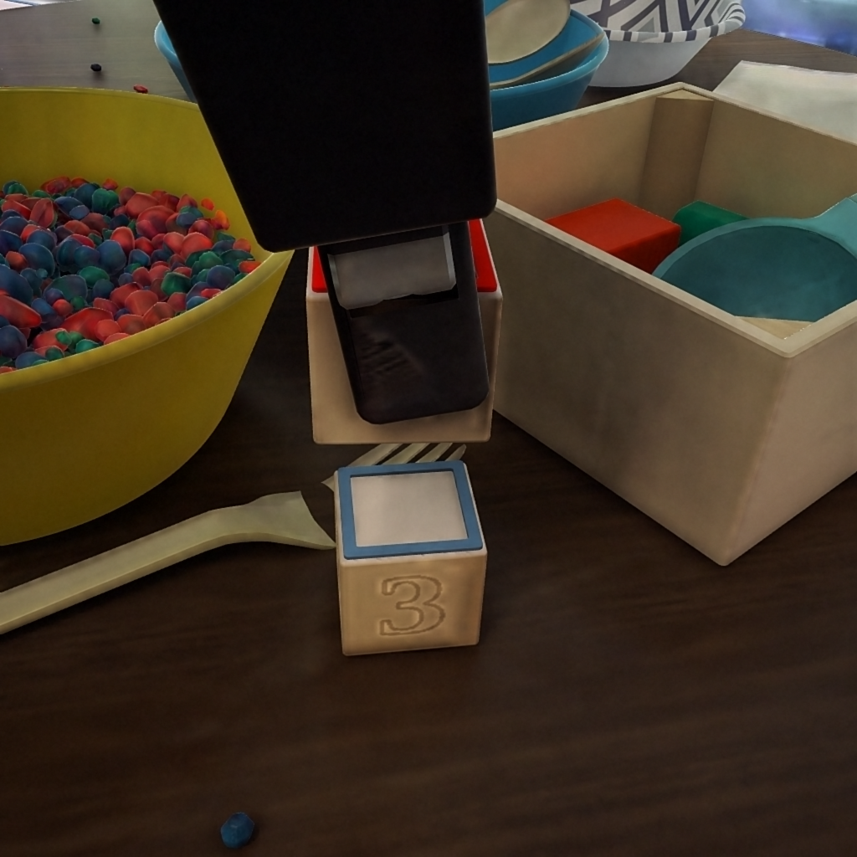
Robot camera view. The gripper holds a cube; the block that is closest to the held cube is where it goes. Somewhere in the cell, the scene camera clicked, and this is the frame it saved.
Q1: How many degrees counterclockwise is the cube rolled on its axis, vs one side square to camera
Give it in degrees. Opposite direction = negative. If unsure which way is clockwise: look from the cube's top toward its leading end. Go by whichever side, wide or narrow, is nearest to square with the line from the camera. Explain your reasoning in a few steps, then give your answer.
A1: Across its leading end, its midline runs from [315, 396] to [480, 393]
Square to the camera, that would run from [315, 393] to [480, 396]
So it's rolled about 3° counterclockwise
=> 3

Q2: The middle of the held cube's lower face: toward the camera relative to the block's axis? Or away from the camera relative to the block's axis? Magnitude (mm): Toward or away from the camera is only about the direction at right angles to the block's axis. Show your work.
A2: Leading end at [398, 395], block at [407, 505]
Gap along the axis ≈ 34.6 mm
Pushed straight on, it lands at [397, 533]
Its miss has a component of 28.0 px toward the camera
Scale that way ≈ 3.25 px/mm
Offset = 28.0 / 3.25 = 8.6 mm
=> Toward, 8.6 mm

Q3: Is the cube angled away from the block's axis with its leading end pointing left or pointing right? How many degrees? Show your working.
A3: Leading end at [398, 395]
10 mm back along its center line: [399, 348]
If it were straight, that would be at [398, 348]
The difference has a component of 0.2 px right
At about 5.66 px/mm, that's 0.2 / 5.66 = 0.0 mm
Its top leans asin(0.0 / 10) = 0° that way
=> 0°

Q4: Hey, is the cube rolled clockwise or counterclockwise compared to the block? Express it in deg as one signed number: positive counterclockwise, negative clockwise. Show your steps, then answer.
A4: Across its leading end, its midline runs from [315, 396] to [480, 393]
Matched to the block, that would run from [315, 399] to [479, 391]
So it's rolled about 3° clockwise
=> -3

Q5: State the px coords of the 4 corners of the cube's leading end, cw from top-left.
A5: [317, 351], [471, 349], [490, 444], [313, 448]

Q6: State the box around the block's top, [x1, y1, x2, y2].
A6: [336, 459, 485, 557]
